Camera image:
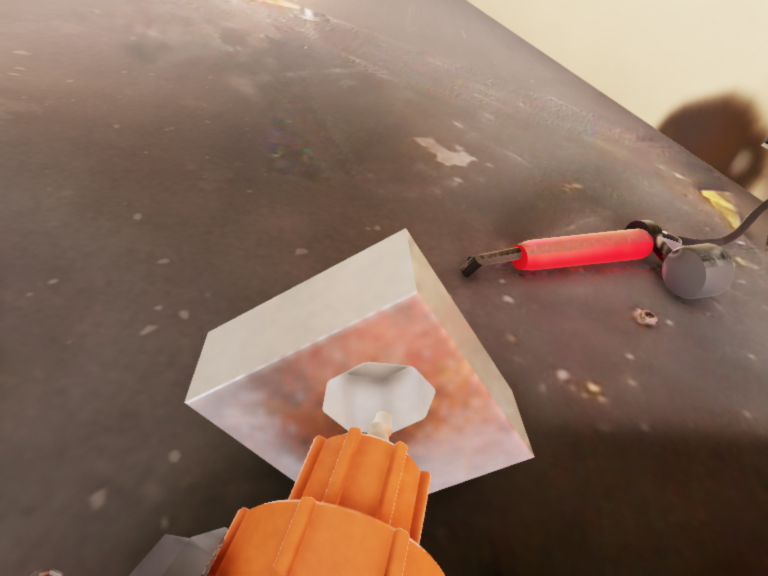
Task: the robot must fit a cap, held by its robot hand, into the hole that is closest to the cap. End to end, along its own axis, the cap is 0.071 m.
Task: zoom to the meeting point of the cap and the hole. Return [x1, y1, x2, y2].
[200, 256, 520, 576]
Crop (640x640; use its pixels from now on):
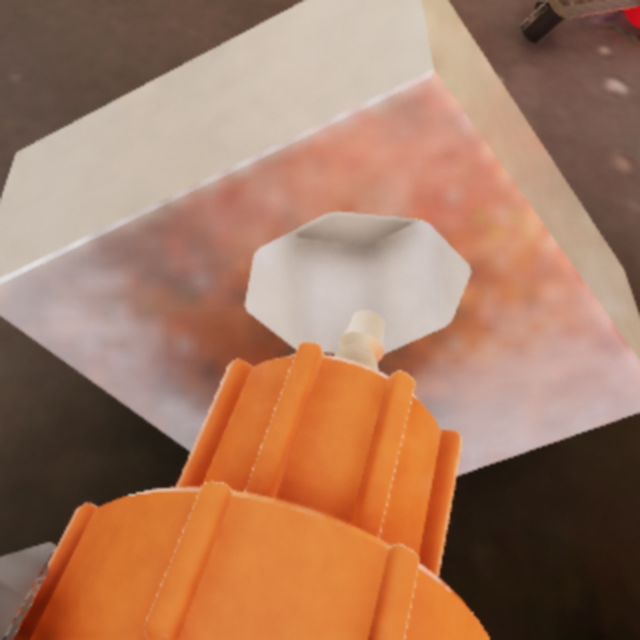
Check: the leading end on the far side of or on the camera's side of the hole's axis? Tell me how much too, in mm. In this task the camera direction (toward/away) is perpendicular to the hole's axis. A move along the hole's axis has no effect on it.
0.0 mm
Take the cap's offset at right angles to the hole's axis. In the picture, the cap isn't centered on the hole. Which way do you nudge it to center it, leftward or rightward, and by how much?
Leftward, 1.7 mm
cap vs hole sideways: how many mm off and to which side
1.7 mm, right
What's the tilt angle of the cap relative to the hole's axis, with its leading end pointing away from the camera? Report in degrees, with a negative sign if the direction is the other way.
3
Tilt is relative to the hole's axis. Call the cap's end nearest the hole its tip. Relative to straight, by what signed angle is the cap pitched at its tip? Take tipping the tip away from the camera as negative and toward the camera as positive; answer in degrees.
-3°
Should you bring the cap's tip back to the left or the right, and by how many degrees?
The left, 17°
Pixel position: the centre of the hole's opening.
(357, 289)
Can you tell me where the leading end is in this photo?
(368, 321)
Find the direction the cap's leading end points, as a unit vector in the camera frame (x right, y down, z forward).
[0.23, -0.56, 0.79]
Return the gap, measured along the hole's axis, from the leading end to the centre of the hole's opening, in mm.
7.5 mm
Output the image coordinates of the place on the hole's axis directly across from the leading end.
(359, 322)
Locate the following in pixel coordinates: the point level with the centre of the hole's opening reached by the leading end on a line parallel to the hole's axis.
(366, 288)
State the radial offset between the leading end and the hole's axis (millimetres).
1.7 mm
